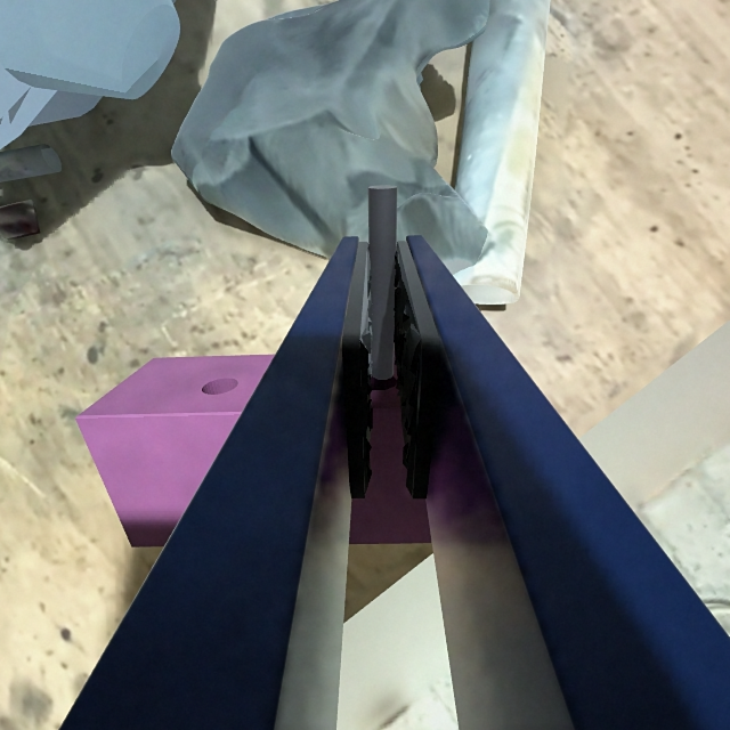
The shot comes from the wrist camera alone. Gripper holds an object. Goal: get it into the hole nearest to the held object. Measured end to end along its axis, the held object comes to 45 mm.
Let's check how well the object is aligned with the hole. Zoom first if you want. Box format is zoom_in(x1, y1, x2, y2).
zoom_in(310, 240, 500, 430)
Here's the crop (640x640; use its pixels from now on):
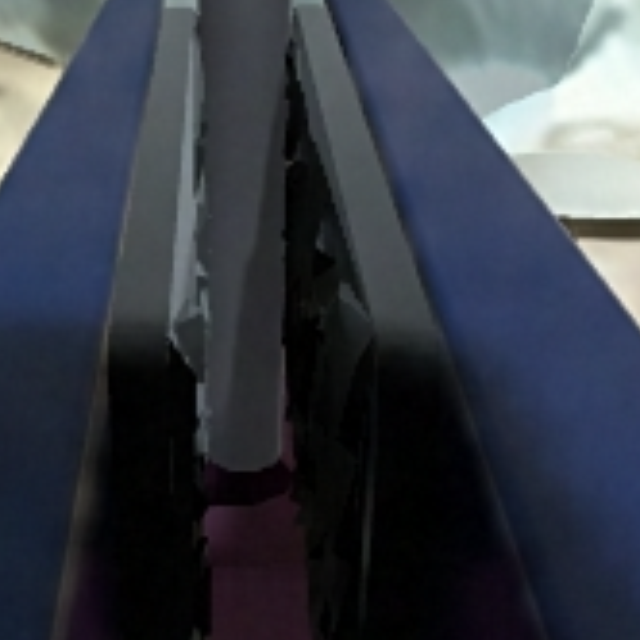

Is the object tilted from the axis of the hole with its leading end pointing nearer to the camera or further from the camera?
further

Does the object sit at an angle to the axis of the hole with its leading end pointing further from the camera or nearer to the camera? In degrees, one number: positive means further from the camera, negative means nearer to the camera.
7.0

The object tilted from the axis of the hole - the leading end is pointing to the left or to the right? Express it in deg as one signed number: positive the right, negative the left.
-1.2

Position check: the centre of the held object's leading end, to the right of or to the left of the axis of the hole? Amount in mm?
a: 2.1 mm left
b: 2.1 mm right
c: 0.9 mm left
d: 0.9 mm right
d

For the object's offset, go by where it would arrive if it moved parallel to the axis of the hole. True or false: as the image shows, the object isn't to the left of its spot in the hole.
True

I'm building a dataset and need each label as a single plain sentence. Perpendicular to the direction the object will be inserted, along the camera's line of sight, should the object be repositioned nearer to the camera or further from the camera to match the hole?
It should be repositioned nearer to the camera.

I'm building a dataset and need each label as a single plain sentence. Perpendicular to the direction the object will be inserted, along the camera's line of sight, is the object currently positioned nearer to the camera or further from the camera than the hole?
It is positioned further from the camera.

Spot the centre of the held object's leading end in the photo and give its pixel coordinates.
x=243, y=450

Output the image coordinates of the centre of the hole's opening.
x=233, y=477

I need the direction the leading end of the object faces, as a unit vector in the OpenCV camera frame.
[0.02, 0.85, 0.53]

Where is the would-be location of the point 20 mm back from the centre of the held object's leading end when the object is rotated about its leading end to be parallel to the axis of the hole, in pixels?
x=237, y=202

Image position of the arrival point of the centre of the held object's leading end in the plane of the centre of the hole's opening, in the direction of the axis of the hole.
x=244, y=458
